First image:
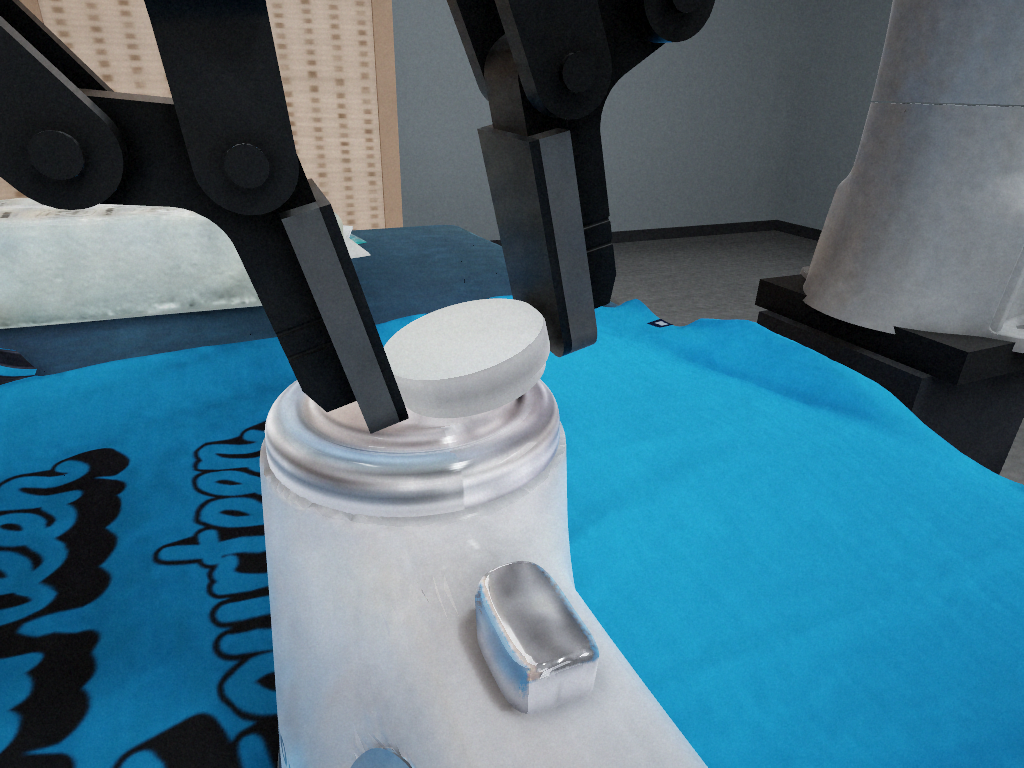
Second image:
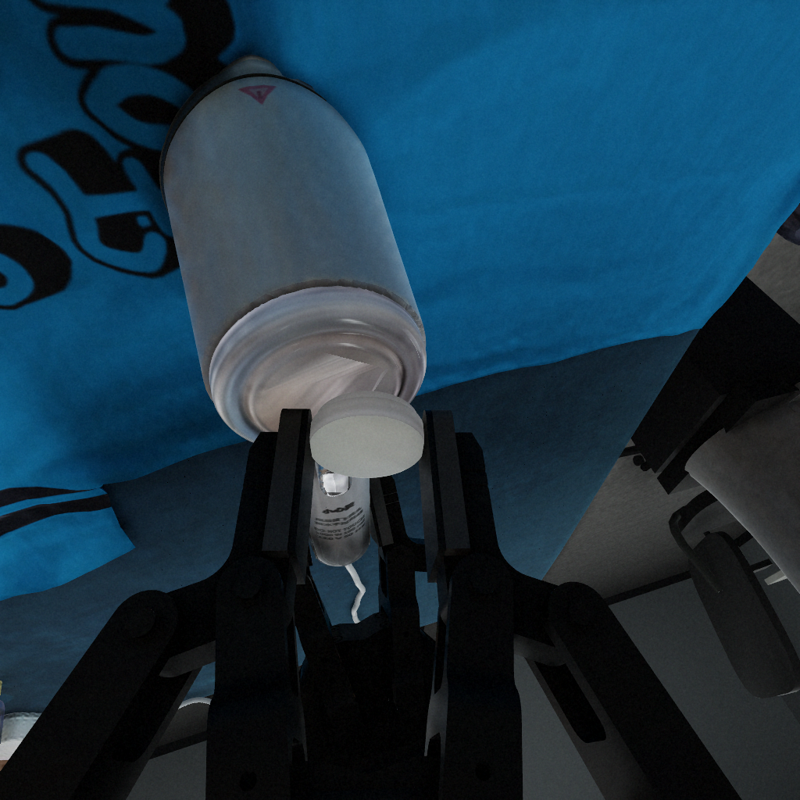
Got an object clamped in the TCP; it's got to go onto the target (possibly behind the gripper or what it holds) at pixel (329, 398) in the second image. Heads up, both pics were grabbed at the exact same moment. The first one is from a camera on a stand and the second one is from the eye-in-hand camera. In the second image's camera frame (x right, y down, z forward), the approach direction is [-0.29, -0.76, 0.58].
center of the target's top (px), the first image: [416, 387]
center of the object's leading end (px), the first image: [472, 374]
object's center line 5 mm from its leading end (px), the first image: [466, 351]
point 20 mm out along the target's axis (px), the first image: [411, 286]
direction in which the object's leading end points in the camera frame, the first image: [0.21, 0.84, 0.50]
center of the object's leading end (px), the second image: [367, 423]
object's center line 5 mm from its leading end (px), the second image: [367, 438]
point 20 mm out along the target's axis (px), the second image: [347, 463]
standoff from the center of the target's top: 5 mm
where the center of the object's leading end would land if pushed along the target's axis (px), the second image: [363, 409]
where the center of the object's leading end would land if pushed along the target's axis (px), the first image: [472, 397]
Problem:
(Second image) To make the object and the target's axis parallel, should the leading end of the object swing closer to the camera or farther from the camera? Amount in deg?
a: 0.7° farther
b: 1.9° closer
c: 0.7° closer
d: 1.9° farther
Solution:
b
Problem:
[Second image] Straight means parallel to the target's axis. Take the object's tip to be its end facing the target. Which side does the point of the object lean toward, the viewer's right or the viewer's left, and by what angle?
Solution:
The viewer's right, 14.6°
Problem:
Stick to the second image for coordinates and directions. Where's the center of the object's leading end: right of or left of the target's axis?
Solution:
right
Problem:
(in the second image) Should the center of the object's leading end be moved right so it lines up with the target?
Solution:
no
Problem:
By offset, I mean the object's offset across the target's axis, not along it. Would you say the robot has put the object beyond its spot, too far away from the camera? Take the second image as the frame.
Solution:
Yes
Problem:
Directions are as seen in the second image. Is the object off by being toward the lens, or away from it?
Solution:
Away from the lens, 9 mm.
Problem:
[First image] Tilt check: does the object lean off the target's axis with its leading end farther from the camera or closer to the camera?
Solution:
farther
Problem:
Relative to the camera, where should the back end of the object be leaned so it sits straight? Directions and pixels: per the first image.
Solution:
Away from the camera
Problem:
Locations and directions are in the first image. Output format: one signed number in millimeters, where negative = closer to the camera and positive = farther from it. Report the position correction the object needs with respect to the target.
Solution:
5
